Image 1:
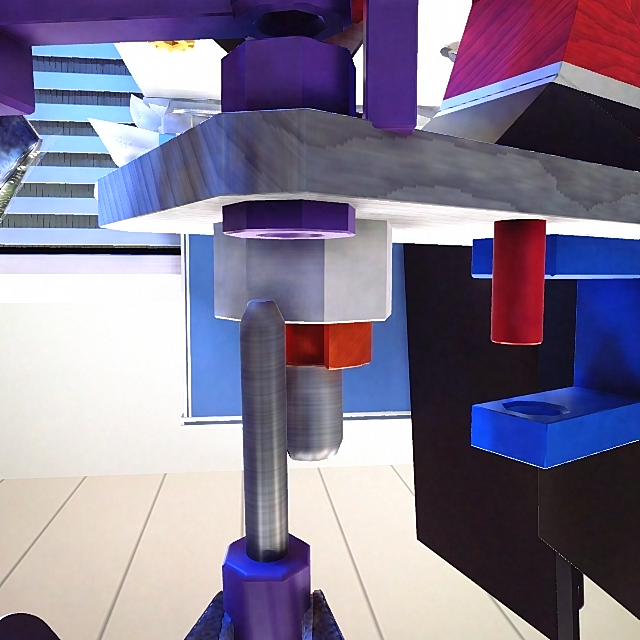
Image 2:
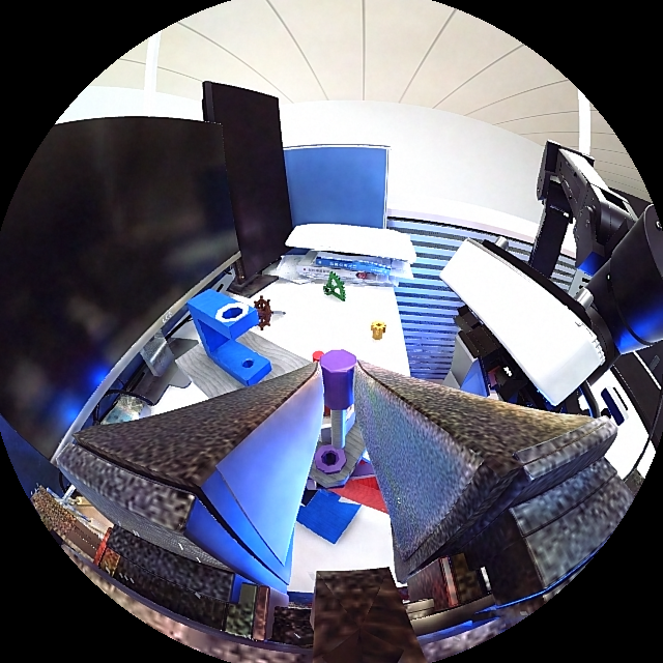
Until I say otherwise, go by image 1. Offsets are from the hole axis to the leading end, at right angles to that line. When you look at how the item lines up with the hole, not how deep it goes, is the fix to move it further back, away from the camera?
No

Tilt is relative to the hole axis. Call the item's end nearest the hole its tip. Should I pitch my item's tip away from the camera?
Yes.

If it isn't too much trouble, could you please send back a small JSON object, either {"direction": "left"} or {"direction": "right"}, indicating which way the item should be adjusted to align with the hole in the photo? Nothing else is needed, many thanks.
{"direction": "right"}

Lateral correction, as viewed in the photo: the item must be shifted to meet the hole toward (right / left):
Right

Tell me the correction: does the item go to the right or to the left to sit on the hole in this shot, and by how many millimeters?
To the right, 4 millimeters
